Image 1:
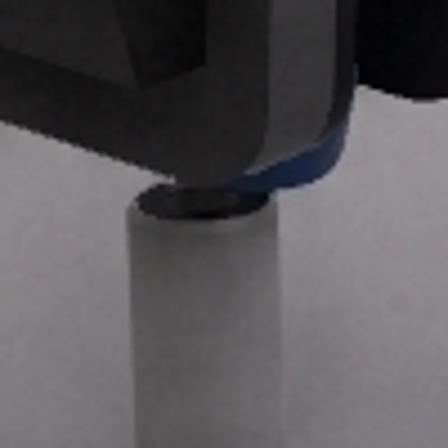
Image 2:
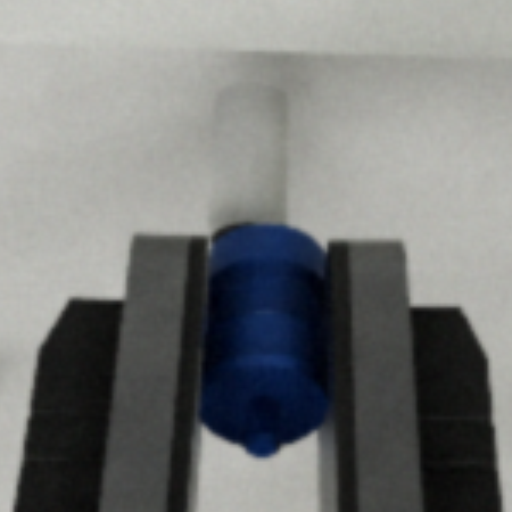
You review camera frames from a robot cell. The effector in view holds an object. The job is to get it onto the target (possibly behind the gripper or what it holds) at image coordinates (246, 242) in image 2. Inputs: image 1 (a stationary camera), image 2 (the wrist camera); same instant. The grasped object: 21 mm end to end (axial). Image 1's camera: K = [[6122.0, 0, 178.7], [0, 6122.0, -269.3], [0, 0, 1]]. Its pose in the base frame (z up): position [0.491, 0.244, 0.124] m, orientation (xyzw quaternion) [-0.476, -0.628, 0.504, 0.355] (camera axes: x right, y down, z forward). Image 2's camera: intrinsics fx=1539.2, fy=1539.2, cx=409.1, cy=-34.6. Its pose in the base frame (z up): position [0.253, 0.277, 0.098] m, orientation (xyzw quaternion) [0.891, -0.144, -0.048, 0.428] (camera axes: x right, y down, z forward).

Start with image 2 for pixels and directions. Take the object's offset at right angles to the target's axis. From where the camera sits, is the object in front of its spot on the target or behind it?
in front
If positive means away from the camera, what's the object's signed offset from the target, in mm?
-3 mm
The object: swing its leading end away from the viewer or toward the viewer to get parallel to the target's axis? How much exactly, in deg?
15 degrees toward
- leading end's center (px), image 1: (224, 134)
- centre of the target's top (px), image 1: (202, 198)
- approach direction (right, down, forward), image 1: [0.03, 0.97, 0.24]
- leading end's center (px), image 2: (266, 268)
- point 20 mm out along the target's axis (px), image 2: (240, 437)
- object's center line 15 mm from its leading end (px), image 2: (263, 395)
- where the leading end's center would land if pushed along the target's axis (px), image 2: (267, 225)
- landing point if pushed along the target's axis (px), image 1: (227, 219)
